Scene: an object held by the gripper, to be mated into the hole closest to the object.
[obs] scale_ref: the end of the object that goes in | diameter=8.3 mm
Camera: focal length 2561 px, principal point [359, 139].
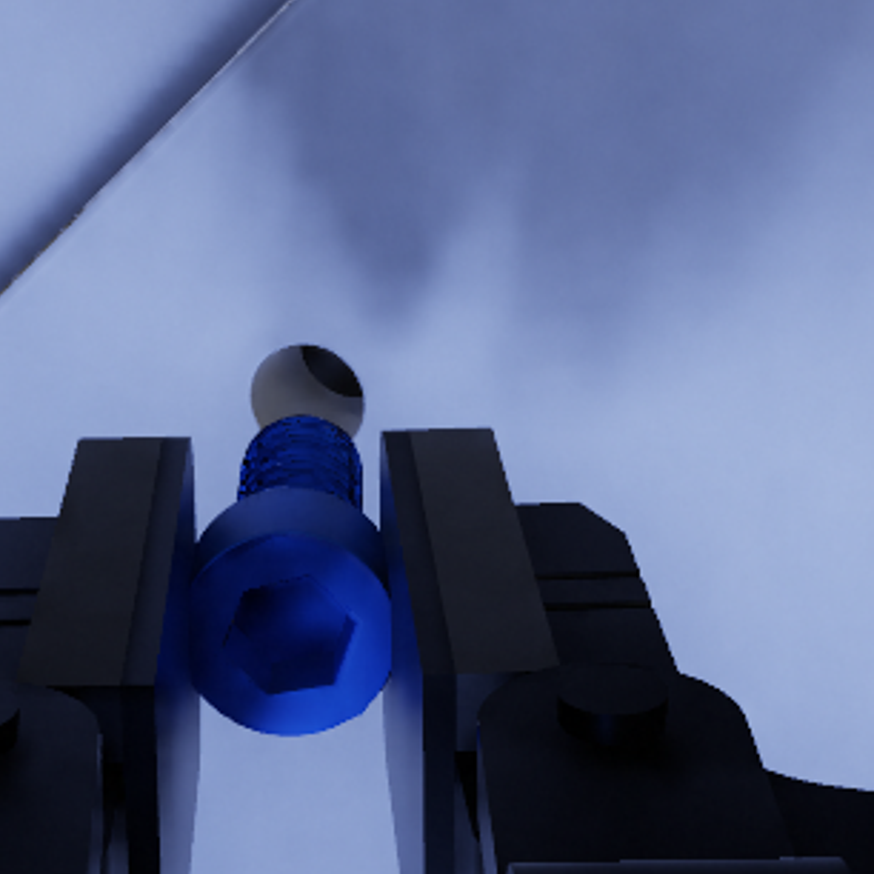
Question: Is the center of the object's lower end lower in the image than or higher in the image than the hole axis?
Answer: Higher
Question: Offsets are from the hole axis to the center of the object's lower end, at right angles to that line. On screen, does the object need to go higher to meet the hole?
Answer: No
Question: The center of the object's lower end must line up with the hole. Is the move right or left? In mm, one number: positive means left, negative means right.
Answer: 5.4
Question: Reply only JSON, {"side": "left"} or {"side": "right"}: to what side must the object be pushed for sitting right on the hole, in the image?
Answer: {"side": "left"}
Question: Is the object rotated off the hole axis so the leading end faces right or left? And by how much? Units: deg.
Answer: Left, 14 degrees
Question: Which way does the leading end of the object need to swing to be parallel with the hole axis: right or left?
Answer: Right
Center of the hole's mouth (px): [306, 401]
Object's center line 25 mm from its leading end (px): [288, 616]
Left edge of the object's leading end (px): [241, 469]
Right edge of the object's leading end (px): [363, 470]
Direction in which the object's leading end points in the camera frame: [0.01, -0.22, 0.97]
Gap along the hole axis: 20.4 mm
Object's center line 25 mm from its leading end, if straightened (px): [188, 617]
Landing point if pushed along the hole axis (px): [374, 375]
